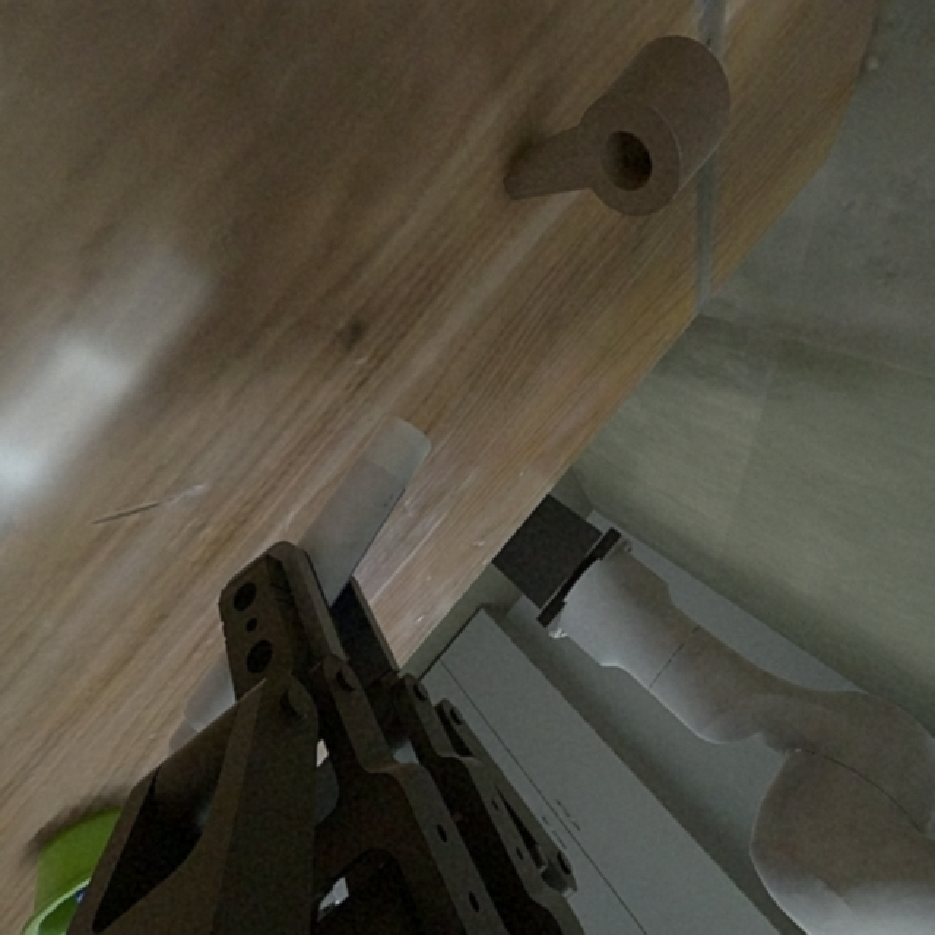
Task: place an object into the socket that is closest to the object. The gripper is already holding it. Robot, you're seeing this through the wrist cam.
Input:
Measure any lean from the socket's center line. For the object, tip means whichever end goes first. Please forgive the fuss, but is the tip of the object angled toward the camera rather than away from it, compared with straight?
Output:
No

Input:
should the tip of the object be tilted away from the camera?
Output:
no

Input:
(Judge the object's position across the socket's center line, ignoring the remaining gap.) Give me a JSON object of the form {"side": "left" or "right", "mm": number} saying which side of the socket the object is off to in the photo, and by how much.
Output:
{"side": "right", "mm": 4}

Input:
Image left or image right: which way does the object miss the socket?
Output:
Image right

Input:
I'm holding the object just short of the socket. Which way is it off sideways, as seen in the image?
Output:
Right.

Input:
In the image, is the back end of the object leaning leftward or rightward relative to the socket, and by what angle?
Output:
Rightward, 6.5°

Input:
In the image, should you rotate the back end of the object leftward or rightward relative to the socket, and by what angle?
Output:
Leftward, 6.5°

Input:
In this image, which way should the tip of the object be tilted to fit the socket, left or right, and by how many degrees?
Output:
Right, 6.5 degrees

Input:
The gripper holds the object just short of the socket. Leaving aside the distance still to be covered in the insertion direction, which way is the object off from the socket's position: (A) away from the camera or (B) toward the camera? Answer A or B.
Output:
B

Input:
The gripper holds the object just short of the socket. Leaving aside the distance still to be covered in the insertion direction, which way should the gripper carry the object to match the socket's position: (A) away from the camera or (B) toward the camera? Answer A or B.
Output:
A
